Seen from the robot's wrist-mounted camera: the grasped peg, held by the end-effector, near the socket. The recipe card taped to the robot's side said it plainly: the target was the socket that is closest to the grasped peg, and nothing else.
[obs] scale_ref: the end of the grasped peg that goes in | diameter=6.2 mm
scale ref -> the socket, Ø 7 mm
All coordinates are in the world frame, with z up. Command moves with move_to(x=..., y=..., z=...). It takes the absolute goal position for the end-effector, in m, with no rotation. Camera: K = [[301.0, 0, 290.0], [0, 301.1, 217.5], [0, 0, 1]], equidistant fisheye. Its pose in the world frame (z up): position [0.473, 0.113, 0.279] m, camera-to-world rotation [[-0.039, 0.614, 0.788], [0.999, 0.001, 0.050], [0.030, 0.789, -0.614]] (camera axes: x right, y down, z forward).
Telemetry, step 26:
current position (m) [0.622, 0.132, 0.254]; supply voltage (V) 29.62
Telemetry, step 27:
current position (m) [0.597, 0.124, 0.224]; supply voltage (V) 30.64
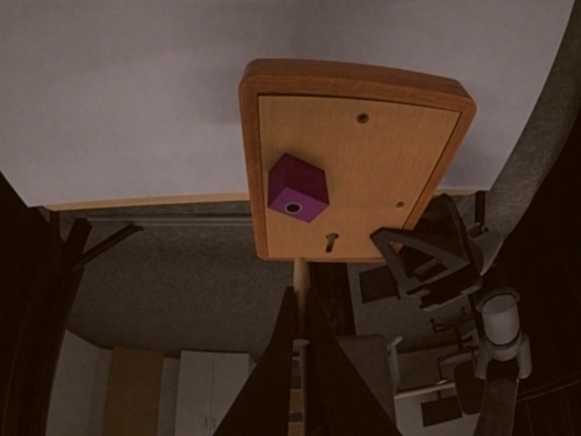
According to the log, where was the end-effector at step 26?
[0.622, 0.132, 0.254]
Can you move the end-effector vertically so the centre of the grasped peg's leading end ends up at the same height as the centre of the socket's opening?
move_to(x=0.597, y=0.124, z=0.197)
